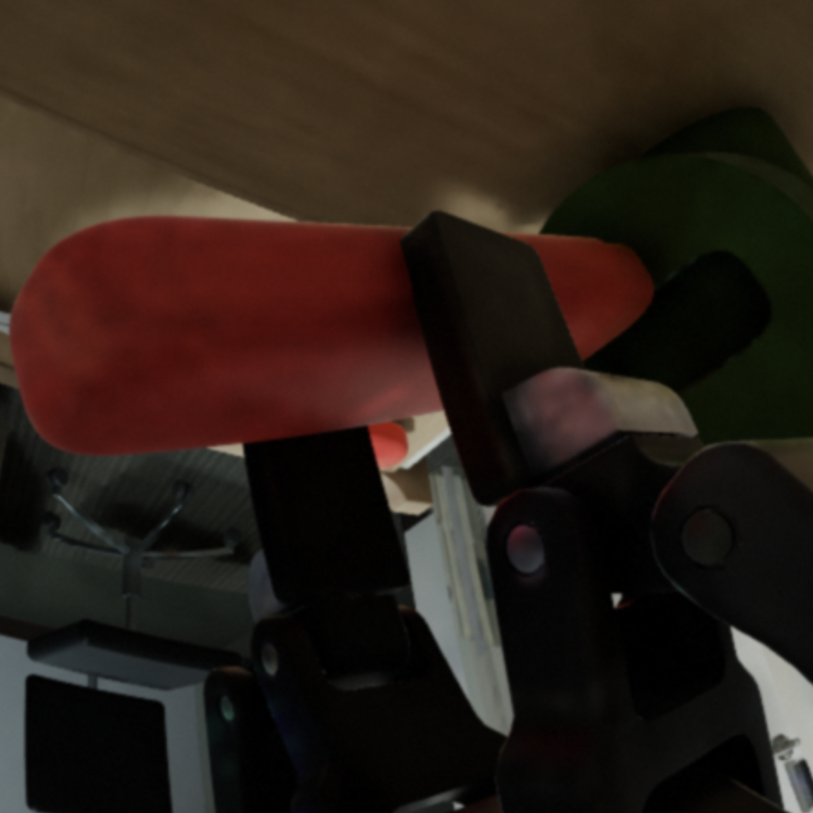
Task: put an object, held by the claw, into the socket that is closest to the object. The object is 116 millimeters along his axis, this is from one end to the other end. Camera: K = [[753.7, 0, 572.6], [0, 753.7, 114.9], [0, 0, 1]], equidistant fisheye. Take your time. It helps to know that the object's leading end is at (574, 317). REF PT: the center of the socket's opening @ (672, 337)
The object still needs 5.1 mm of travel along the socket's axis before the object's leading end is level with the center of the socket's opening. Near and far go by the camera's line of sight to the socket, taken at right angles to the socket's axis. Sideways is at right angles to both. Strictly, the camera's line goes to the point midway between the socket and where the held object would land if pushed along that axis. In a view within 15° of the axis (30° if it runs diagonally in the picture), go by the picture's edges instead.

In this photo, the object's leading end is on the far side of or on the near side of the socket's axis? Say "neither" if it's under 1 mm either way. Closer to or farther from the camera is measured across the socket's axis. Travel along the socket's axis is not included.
Far side
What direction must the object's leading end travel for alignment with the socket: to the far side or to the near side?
Near side
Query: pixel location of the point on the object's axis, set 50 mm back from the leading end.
(425, 331)
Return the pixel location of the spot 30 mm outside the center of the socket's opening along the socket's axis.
(613, 377)
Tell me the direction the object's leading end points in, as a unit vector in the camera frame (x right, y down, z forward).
[0.48, 0.18, 0.86]
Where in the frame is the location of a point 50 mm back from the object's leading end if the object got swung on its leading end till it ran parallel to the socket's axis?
(430, 379)
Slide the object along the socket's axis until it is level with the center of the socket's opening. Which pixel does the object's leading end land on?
(584, 313)
